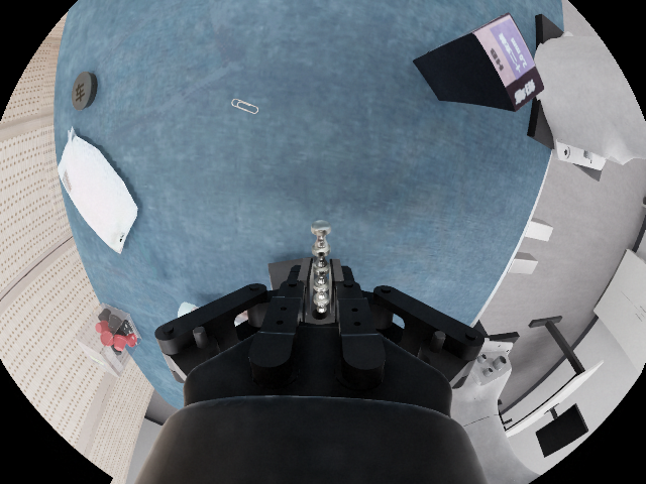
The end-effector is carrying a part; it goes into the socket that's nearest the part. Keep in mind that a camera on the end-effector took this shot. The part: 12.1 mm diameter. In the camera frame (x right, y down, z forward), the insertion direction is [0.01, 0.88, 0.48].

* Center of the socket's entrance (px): [319, 313]
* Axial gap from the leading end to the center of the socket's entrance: 0.3 cm
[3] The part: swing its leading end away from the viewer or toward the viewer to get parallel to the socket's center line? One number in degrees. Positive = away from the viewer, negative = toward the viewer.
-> -6
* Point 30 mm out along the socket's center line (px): [319, 285]
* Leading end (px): [321, 310]
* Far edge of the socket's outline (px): [319, 308]
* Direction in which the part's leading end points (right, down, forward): [0.00, 0.82, 0.57]
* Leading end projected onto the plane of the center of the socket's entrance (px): [321, 312]
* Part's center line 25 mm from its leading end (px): [321, 288]
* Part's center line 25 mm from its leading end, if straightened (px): [321, 286]
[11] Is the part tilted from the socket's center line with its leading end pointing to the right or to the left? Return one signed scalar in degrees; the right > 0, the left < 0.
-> 0
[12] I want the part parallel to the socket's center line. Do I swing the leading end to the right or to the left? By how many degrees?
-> 0°
